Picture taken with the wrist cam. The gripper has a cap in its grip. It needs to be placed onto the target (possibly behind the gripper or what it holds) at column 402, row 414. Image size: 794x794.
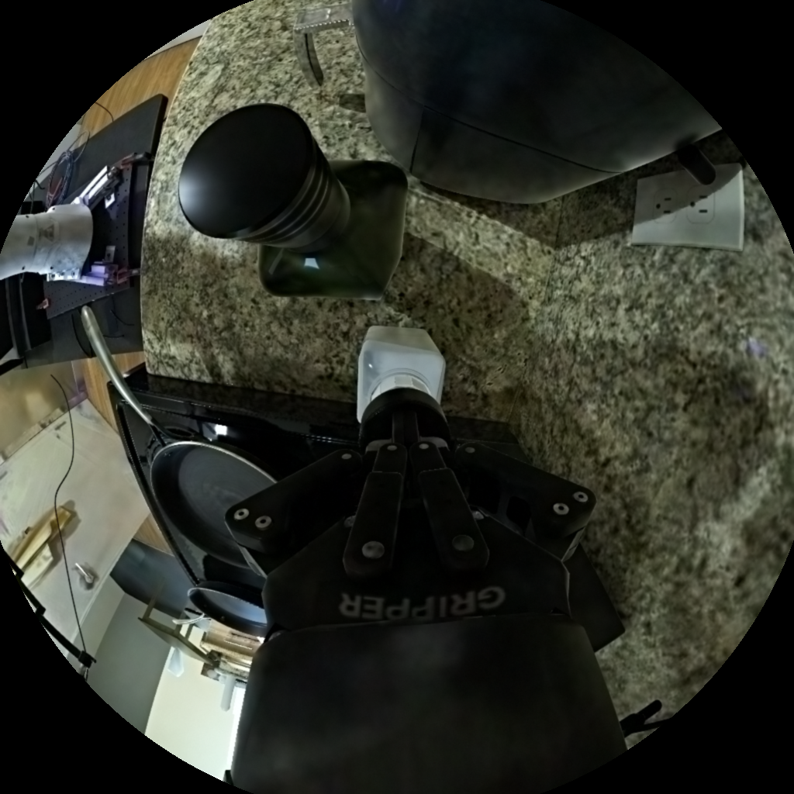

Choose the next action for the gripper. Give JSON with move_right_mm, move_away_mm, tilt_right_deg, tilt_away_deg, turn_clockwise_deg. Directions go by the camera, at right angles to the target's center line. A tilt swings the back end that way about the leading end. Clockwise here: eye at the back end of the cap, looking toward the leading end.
{"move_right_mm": 0.3, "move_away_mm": 7.5, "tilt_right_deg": -1, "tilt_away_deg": 0, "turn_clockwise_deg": 0}
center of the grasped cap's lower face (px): (403,426)
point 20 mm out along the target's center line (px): (403,427)
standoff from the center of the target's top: 31.0 mm
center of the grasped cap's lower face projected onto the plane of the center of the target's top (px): (400,405)
